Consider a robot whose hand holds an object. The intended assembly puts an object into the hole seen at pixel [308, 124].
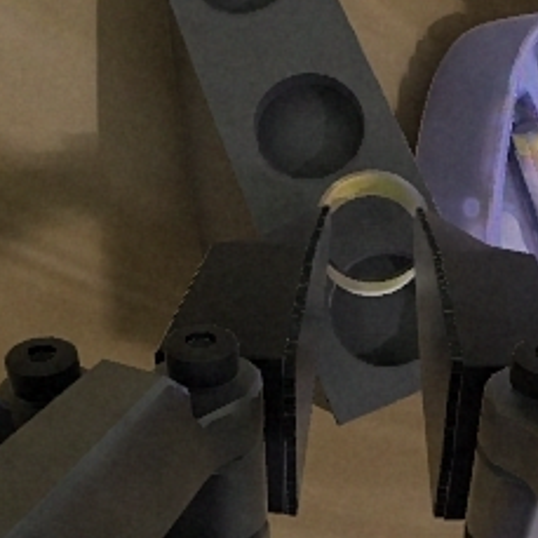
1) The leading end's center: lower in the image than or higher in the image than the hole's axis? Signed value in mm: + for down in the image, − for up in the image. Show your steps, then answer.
Leading end at (371, 242), hole at (308, 124)
Gap along the axis ≈ 16.5 mm
Pushed straight in, it lands at (369, 255)
Its miss has a component of 131.0 px down in the image
Scale that way ≈ 4.72 px/mm
Offset = 131.0 / 4.72 = 27.8 mm
=> 27.8
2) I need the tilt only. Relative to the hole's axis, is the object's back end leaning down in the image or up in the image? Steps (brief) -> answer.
Leading end at (371, 242)
10 mm back along its center line: (372, 226)
If it were straight, that would be at (372, 232)
The difference has a component of 5.9 px up in the image
At about 5.89 px/mm, that's 5.9 / 5.89 = 1.0 mm
Its back end leans asin(1.0 / 10) = 6° that way, so its leading end points down in the image
=> Up
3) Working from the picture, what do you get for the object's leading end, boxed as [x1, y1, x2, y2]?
[316, 191, 425, 295]
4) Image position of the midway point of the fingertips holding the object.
(372, 221)
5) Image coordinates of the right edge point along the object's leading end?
(425, 241)
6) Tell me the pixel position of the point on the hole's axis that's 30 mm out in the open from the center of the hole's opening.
(298, 70)
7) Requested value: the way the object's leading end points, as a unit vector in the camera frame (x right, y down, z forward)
[0.01, 0.39, 0.92]
